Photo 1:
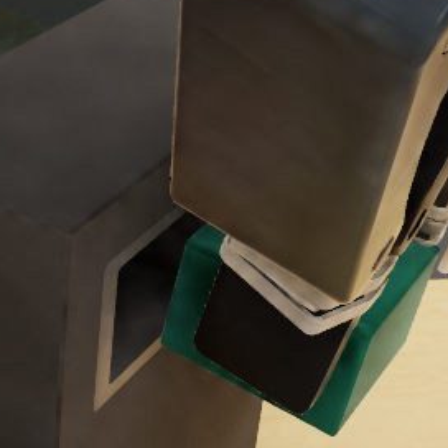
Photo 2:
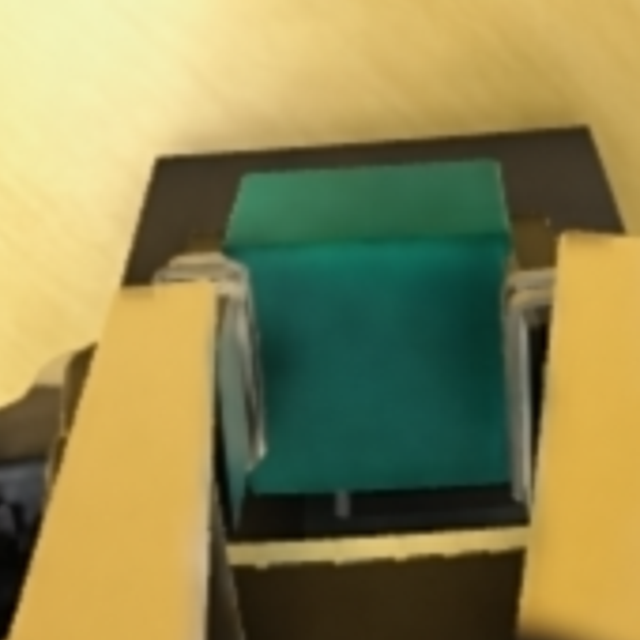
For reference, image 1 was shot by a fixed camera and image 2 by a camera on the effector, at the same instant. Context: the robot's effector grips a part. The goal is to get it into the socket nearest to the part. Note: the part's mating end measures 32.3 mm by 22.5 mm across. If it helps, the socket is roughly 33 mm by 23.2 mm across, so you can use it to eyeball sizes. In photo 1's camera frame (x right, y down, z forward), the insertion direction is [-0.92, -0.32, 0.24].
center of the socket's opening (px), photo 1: (167, 279)
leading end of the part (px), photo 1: (218, 251)
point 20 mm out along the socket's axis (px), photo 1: (273, 321)
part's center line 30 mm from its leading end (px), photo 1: (370, 328)
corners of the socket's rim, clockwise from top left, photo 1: (118, 269), (222, 180), (208, 289), (108, 386)
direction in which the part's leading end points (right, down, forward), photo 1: [-0.89, -0.42, 0.18]
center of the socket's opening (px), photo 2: (463, 449)
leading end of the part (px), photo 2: (384, 441)
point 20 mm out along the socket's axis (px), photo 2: (458, 326)
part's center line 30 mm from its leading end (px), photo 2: (368, 230)
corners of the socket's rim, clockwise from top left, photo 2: (338, 402), (576, 385), (601, 497), (336, 517)
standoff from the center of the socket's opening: 3.9 mm
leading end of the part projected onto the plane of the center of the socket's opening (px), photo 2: (386, 464)
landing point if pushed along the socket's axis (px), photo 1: (198, 243)

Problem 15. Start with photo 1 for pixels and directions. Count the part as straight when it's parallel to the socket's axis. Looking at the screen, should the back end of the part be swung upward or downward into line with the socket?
upward

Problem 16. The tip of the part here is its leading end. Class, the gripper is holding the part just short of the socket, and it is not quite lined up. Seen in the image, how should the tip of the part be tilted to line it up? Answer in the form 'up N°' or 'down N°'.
down 5°

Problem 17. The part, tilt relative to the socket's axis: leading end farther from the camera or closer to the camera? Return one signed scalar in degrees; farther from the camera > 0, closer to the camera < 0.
-4

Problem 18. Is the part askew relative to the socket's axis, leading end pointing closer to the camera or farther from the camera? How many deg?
closer, 4°

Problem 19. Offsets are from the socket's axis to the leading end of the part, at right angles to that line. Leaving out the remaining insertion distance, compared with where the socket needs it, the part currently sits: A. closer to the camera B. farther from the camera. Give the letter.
B

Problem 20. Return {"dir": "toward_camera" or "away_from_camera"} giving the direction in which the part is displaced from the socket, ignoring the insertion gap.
{"dir": "away_from_camera"}
